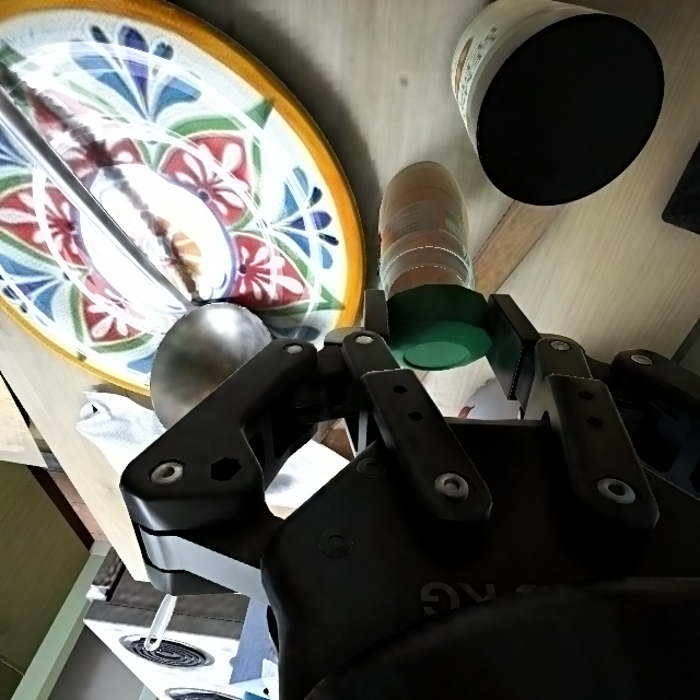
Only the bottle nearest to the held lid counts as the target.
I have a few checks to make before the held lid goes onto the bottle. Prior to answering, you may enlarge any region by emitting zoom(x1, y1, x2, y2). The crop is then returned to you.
zoom(370, 220, 570, 420)
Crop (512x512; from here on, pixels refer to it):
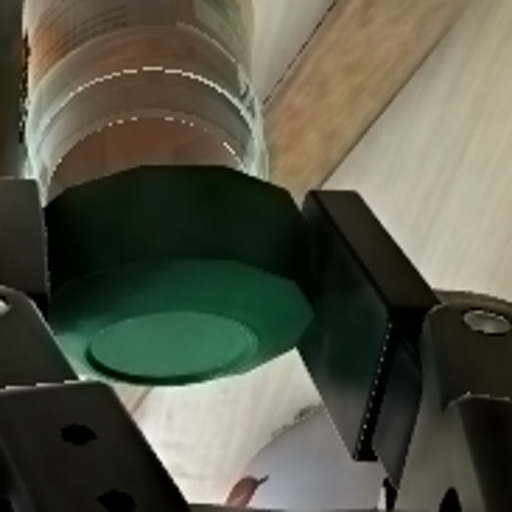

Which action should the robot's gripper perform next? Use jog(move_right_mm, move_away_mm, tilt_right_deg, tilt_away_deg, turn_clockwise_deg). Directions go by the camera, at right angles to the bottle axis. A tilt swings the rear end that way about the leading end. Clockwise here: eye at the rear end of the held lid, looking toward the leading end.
jog(-1.8, 0.1, 0, -24, 0)

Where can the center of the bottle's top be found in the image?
[146, 209]

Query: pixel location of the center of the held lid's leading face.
[160, 243]

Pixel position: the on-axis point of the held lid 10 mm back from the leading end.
[164, 303]

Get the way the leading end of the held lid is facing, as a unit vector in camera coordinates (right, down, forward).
[0.03, -0.90, 0.44]

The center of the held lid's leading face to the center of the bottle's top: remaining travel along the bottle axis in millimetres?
9.1 mm

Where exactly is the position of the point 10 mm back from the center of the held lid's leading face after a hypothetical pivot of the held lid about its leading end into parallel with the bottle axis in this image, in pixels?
[163, 285]

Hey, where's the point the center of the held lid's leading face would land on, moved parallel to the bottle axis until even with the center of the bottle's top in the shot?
[158, 208]

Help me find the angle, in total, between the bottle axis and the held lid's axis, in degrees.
24 deg

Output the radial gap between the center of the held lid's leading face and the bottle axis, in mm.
1.8 mm
